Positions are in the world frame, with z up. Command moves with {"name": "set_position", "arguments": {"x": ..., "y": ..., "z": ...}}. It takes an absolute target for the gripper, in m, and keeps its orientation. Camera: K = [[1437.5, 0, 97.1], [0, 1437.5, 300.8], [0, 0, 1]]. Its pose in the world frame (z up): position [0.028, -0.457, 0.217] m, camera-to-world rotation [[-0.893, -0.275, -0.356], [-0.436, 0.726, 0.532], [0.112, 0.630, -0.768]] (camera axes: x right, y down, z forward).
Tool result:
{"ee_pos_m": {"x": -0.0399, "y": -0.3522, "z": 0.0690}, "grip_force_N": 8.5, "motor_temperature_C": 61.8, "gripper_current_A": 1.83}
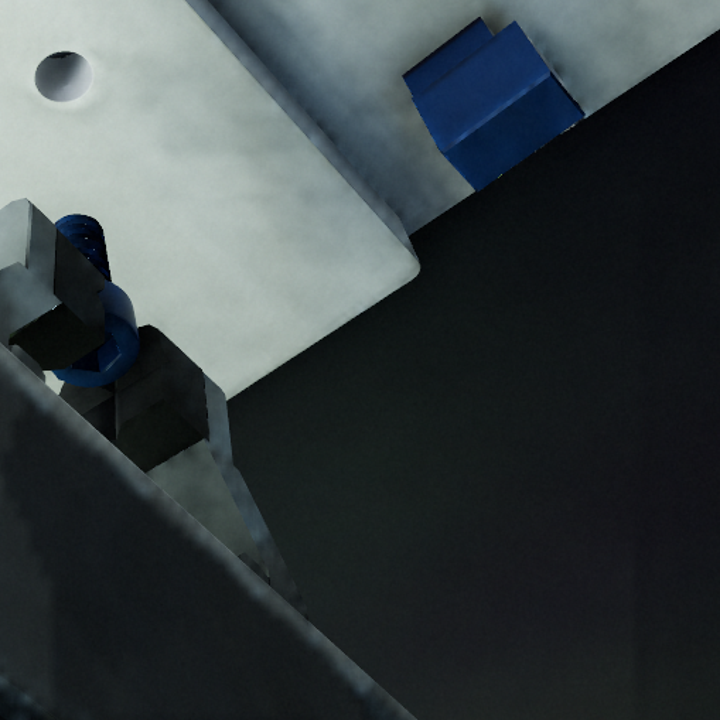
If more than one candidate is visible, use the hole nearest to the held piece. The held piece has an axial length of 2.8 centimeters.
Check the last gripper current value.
1.83 A
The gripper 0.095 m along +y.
{"name": "set_position", "arguments": {"x": -0.0399, "y": -0.2572, "z": 0.0690}}
